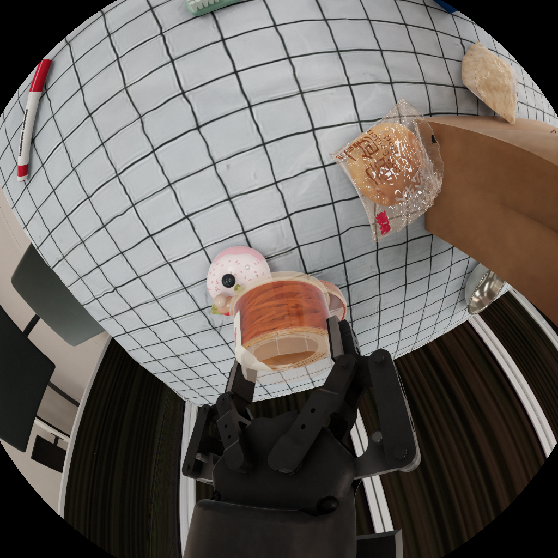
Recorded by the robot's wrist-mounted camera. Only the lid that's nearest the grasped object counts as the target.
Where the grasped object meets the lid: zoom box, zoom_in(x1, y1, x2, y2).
zoom_in(150, 150, 450, 450)
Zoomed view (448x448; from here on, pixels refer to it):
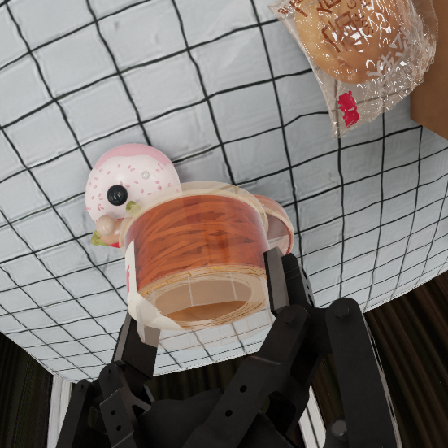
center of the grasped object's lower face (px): (193, 231)
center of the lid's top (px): (242, 252)
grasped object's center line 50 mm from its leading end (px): (207, 313)
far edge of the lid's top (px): (248, 284)
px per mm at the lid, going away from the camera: 1.0
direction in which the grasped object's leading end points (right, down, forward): [-0.13, -0.73, 0.67]
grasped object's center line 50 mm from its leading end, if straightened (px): (206, 303)
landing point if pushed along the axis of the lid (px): (191, 219)
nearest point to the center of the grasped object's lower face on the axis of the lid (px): (246, 263)
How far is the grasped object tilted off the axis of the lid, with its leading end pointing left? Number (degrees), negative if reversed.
-2
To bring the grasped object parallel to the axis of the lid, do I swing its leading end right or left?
left
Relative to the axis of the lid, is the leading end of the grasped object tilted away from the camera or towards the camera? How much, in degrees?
towards, 11°
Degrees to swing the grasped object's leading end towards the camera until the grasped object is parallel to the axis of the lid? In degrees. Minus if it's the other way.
-11
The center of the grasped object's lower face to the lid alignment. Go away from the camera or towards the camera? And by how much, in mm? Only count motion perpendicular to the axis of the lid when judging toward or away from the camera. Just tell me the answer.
away, 39.8 mm
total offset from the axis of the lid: 47.7 mm
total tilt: 12°
